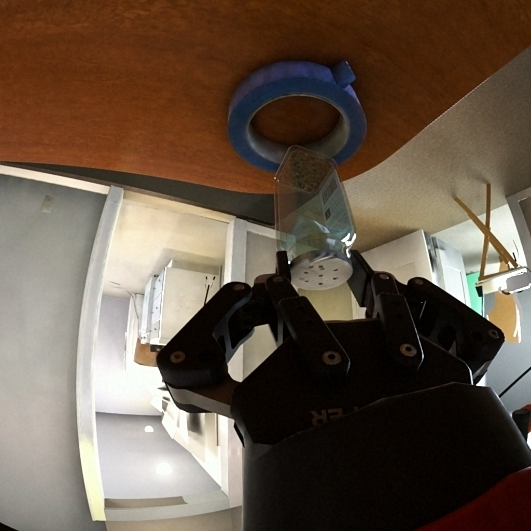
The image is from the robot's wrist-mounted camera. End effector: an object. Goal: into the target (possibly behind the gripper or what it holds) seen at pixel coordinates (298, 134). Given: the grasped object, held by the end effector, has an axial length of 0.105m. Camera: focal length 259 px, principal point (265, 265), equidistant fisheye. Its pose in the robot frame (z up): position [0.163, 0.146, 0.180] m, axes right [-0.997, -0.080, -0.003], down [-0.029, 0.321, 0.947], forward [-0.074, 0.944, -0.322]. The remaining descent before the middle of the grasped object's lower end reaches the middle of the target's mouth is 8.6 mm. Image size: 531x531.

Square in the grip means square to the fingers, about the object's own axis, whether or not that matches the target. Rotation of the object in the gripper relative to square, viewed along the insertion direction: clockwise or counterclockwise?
Clockwise

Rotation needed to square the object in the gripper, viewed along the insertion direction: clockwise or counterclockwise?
Counterclockwise

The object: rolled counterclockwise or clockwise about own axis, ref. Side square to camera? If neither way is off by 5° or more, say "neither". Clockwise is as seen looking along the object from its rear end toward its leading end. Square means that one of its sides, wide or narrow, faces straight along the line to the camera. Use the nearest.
clockwise

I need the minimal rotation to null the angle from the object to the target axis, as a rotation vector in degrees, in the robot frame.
[-14, -2, 0]

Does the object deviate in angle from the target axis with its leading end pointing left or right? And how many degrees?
2° left

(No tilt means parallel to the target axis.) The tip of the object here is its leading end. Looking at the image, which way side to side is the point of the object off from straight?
Left

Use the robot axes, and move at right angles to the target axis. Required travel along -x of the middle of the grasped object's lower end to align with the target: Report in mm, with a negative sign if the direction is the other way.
-10

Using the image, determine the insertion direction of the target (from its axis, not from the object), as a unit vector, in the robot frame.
[0.00, 0.00, -1.00]

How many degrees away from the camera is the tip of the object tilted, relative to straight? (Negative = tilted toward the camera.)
14°

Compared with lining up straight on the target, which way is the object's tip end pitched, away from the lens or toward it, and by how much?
Away from the lens, 14°

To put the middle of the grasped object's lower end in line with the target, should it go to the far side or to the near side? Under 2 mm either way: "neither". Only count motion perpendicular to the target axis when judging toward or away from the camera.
near side

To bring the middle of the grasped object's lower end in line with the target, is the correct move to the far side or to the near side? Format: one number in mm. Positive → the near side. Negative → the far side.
+33

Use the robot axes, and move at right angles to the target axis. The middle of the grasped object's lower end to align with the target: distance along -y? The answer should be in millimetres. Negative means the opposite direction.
+31

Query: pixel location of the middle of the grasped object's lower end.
(304, 169)

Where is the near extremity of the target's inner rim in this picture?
(292, 94)

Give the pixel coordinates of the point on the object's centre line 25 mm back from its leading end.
(307, 187)

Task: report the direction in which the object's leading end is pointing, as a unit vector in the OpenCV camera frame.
[0.01, -0.84, 0.55]

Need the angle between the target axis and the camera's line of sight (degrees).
43

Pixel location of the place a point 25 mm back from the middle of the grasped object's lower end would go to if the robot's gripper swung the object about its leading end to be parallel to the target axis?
(306, 192)

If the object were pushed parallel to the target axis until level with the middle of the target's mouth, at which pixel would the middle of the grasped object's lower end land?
(303, 161)

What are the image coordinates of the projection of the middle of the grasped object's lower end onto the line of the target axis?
(298, 142)
